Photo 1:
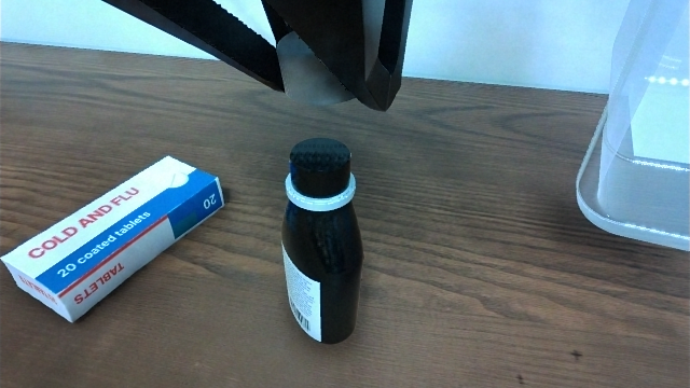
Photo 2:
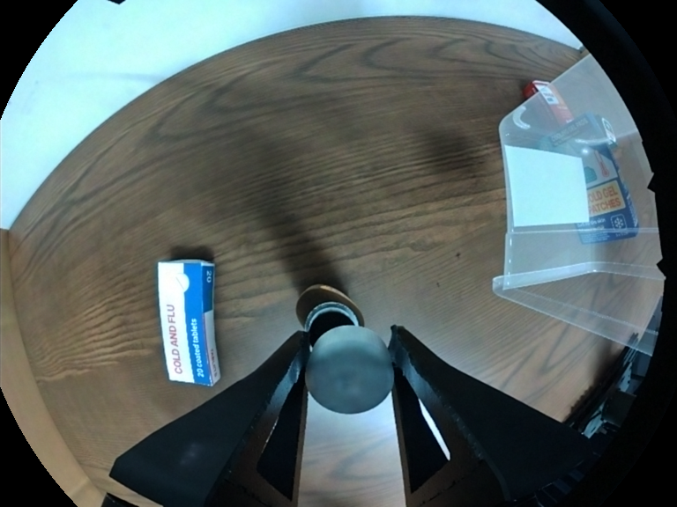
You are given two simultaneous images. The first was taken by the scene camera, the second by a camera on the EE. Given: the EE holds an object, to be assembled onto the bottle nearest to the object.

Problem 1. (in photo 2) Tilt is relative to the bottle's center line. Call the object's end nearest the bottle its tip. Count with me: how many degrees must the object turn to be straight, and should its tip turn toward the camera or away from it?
5 degrees, away from the camera.

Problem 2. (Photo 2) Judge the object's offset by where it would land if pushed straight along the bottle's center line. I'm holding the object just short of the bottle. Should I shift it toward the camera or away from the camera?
I should shift it toward the camera.

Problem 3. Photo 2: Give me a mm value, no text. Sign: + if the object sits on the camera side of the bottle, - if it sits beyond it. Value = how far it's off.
-3.4

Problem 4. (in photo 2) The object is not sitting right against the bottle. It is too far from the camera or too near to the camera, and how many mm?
Too far from the camera, by 3.4 mm.

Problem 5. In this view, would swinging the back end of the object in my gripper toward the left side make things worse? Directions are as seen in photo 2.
Yes

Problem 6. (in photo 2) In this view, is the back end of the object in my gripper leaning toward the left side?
Yes

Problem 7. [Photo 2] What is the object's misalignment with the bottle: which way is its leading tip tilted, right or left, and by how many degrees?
Right, 7 degrees

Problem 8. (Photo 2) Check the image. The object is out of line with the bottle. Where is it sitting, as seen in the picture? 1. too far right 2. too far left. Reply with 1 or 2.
1
